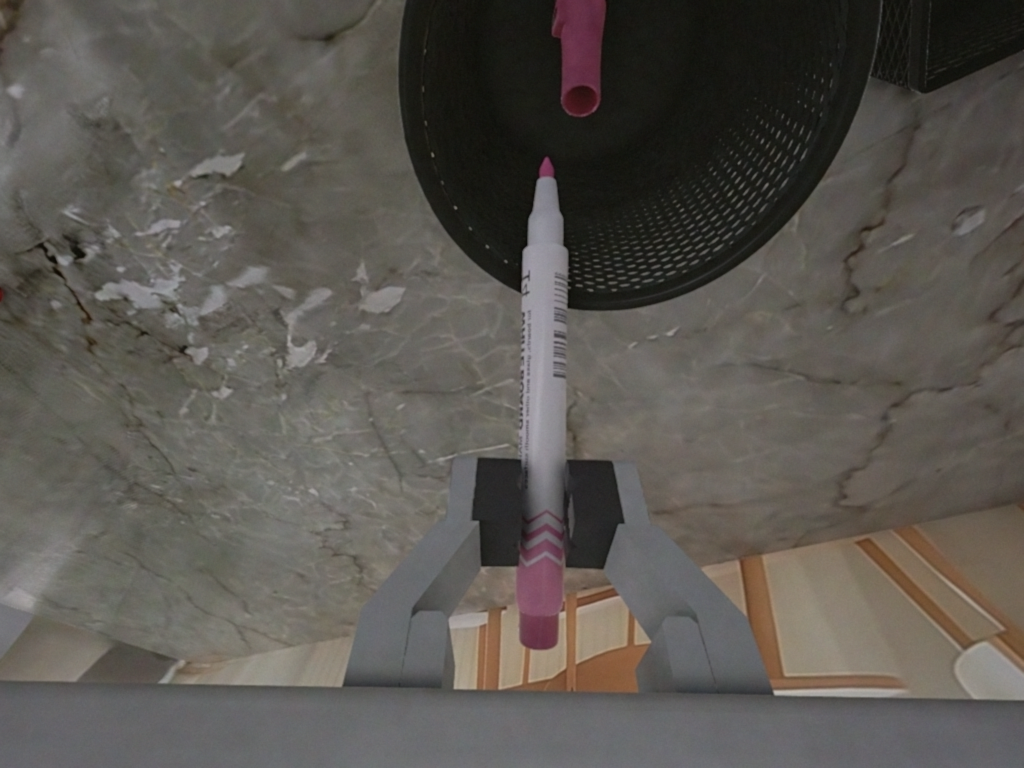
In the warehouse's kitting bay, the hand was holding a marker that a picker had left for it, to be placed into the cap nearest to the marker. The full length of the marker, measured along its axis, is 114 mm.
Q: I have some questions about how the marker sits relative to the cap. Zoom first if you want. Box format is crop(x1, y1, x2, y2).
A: crop(350, 0, 740, 390)
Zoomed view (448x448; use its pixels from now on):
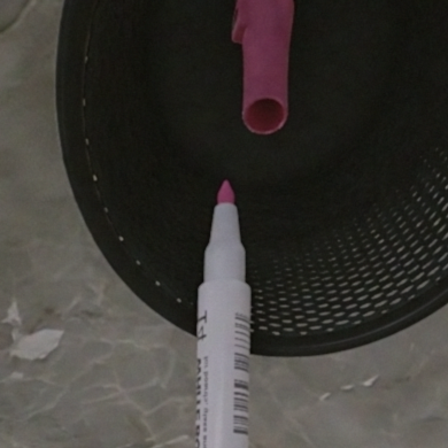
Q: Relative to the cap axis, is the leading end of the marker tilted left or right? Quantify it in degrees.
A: 0.8° left
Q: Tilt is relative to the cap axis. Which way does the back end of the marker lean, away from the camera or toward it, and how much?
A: Away from the camera, 11.4 degrees.
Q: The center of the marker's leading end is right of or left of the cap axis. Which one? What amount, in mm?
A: 8.5 mm left
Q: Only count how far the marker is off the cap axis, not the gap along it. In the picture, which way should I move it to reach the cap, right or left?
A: right
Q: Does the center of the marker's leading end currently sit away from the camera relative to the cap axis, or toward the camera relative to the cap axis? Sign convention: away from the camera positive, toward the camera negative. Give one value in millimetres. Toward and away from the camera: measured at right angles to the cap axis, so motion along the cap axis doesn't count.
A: -7.9
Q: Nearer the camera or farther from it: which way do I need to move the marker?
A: Farther from it.
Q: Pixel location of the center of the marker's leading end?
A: (226, 181)
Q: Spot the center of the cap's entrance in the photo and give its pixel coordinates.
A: (265, 115)
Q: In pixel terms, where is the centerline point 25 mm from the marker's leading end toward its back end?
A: (224, 293)
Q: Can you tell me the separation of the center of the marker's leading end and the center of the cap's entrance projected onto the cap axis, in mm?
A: 27.6
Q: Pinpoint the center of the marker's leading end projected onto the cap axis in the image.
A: (263, 207)
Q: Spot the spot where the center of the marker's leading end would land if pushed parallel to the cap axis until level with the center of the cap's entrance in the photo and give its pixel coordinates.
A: (230, 86)
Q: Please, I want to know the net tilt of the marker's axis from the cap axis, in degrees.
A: 11.5
